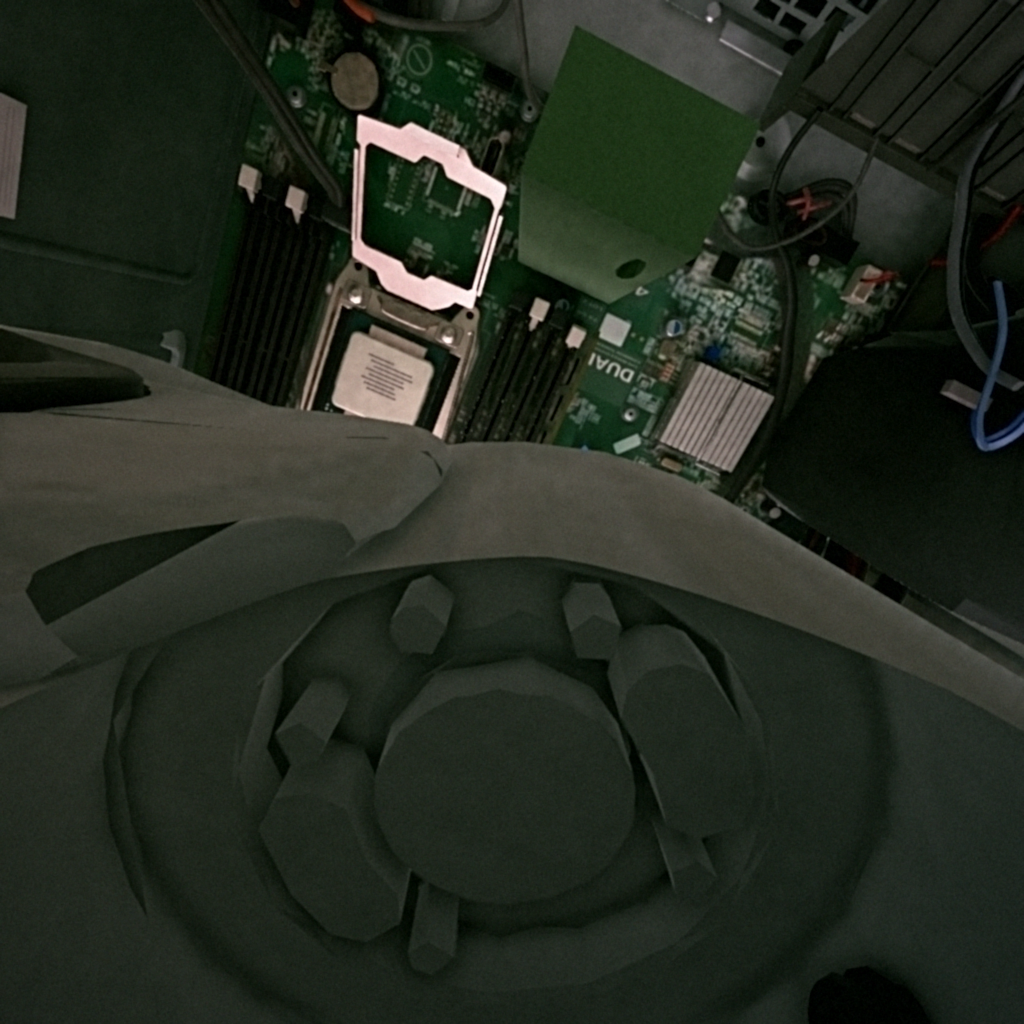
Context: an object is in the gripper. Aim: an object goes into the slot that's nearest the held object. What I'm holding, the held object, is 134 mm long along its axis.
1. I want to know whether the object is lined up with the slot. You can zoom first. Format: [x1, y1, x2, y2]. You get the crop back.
[450, 180, 740, 470]
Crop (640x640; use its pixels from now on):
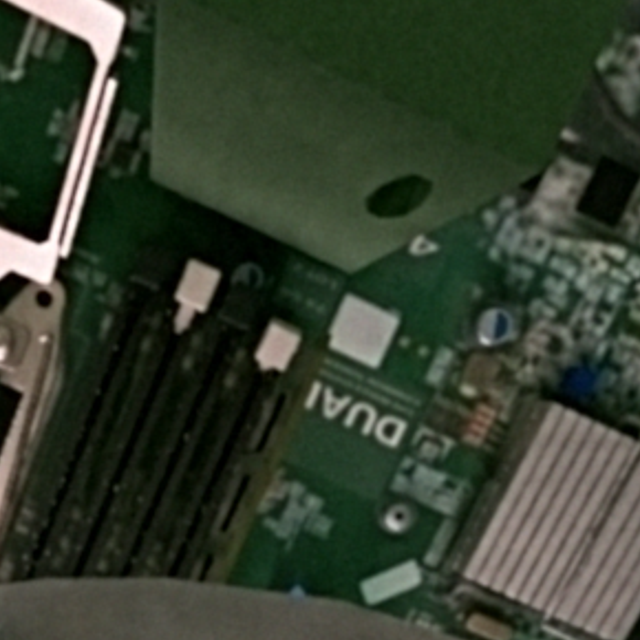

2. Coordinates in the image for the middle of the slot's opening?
(396, 198)

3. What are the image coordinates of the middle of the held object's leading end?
(311, 344)

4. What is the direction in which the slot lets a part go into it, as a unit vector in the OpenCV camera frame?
[0.39, -0.88, -0.27]

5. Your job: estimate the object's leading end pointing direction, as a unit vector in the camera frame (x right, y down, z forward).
[0.40, -0.90, -0.18]

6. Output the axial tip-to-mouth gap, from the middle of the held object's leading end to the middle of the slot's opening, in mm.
23.4 mm

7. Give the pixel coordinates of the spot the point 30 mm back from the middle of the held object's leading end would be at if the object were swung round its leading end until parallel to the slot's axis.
(228, 528)

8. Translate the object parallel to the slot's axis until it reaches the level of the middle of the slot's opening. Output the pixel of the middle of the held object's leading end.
(382, 187)

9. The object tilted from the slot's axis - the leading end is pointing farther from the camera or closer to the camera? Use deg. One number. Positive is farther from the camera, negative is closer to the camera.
+6

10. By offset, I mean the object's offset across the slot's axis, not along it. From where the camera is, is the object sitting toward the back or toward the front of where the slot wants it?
front

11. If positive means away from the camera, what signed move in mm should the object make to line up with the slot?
+2.8 mm
